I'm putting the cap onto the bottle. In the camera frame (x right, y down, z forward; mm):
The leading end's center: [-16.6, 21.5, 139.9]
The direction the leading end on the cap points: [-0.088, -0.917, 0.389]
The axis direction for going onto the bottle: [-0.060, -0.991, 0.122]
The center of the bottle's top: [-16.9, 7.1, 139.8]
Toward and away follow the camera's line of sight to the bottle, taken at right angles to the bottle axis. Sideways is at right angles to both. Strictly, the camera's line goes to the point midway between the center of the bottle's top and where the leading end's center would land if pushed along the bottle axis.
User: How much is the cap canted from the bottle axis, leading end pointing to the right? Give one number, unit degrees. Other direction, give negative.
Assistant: 0.1
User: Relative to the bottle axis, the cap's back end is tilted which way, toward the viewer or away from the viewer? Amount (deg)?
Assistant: 16.0° toward
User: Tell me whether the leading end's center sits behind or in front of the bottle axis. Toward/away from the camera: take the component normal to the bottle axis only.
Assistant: Behind
